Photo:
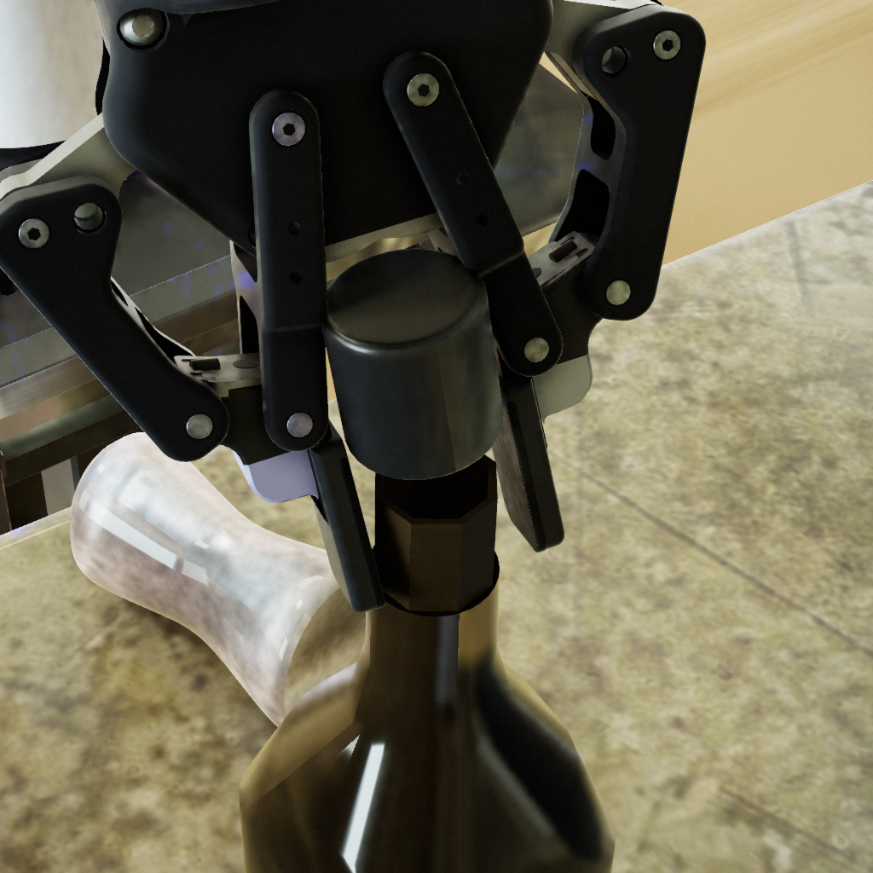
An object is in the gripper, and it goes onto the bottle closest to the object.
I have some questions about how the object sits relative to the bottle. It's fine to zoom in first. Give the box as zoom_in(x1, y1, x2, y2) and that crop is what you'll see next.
zoom_in(290, 230, 610, 550)
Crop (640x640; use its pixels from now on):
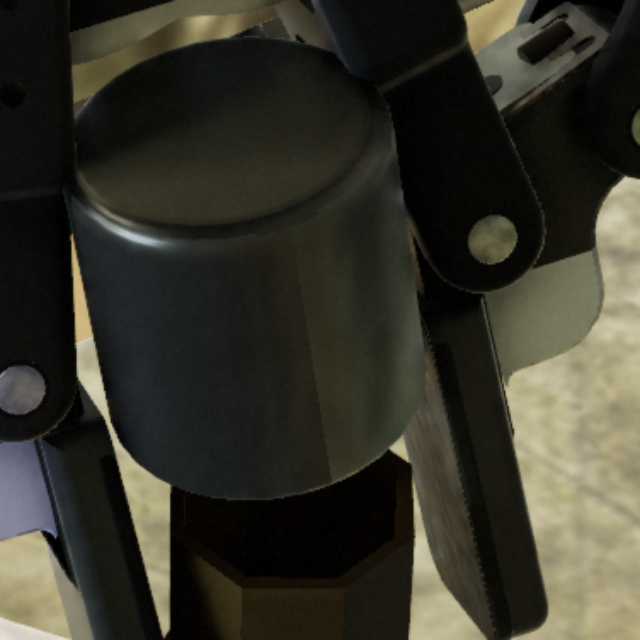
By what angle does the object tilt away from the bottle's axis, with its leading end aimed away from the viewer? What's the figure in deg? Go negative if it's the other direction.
-2
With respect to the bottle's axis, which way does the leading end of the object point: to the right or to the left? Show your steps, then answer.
Leading end at (269, 398)
30 mm back along its center line: (227, 156)
If it were straight, that would be at (275, 163)
The difference has a component of 47.6 px to the left
At about 10.88 px/mm, that's 47.6 / 10.88 = 4.4 mm
Its upper end leans asin(4.4 / 30) = 8° that way, so its leading end points to the right
Answer: right
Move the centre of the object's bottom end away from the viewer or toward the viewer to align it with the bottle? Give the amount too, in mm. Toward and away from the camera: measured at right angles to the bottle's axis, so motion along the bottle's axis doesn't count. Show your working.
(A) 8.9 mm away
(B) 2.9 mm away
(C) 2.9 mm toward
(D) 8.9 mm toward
Leading end at (269, 398), bottle at (292, 499)
Gap along the axis ≈ 10.8 mm
Pushed straight on, it lands at (267, 477)
Its miss has a component of 21.2 px away from the viewer
Scale that way ≈ 7.26 px/mm
Offset = 21.2 / 7.26 = 2.9 mm
Answer: C
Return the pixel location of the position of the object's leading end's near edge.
(264, 508)
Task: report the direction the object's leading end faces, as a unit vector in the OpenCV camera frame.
[0.12, 0.74, 0.66]
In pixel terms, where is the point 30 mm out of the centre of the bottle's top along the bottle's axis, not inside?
(299, 273)
